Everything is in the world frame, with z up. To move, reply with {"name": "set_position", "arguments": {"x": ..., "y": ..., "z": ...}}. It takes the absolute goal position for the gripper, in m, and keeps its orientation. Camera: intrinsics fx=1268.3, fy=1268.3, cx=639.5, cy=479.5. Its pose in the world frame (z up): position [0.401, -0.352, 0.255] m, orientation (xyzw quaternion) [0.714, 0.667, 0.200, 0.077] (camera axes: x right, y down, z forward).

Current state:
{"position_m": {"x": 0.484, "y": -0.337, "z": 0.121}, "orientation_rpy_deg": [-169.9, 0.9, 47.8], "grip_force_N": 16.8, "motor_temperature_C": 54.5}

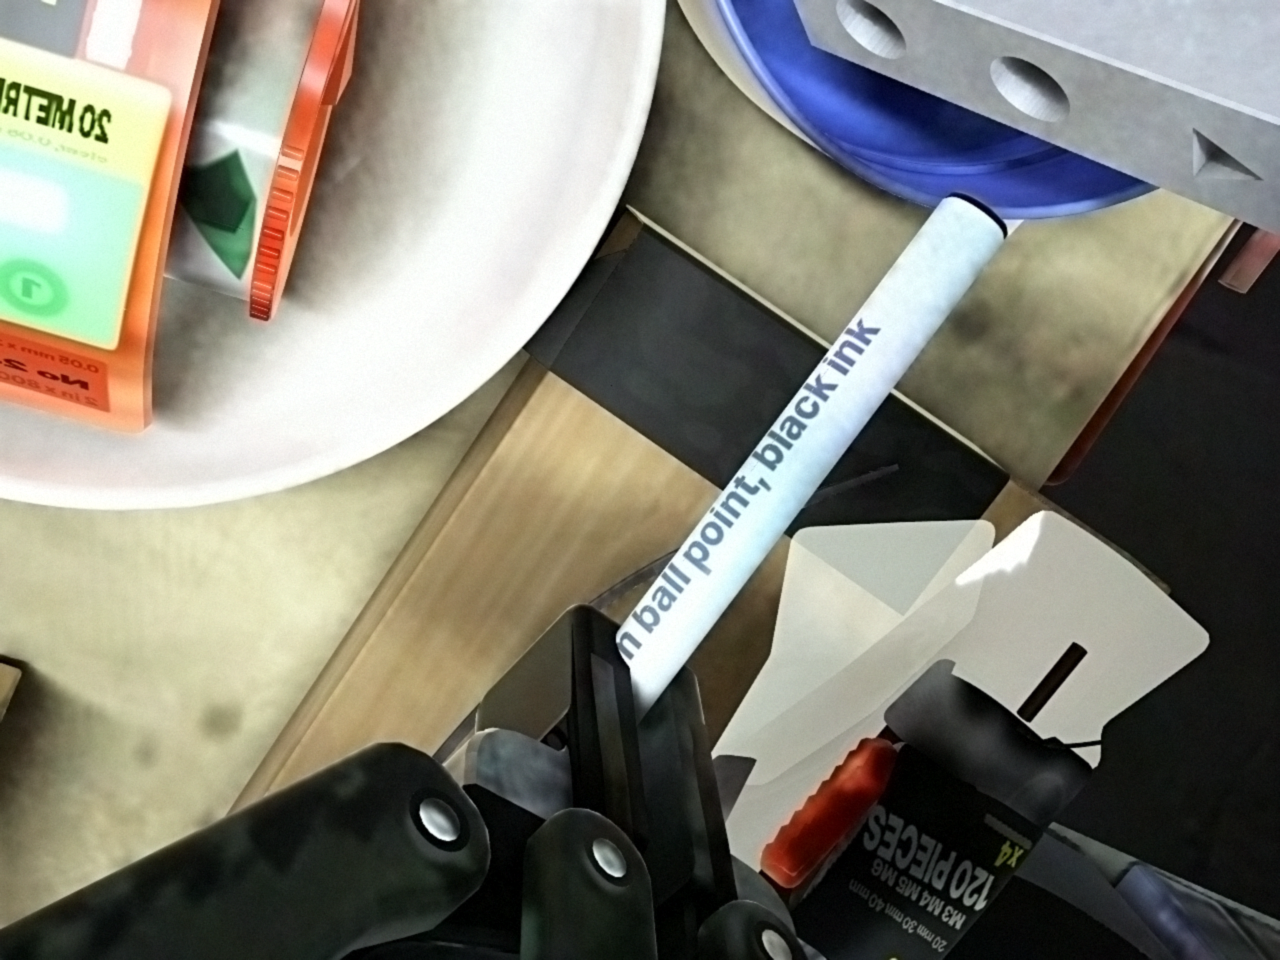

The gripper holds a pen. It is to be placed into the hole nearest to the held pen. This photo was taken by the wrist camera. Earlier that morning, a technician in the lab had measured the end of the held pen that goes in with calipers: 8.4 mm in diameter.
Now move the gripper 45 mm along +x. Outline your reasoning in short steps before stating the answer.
Now at {"x": 0.484, "y": -0.337, "z": 0.121}
Move by {"x": 0.045, "y": 0.000, "z": 0.000}
x: 0.484 + 0.045 = 0.529
y: -0.337 + 0.000 = -0.337
z: 0.121 + 0.000 = 0.121
Final answer: {"name": "set_position", "arguments": {"x": 0.529, "y": -0.337, "z": 0.121}}
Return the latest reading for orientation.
[-169.9, 0.9, 47.8]
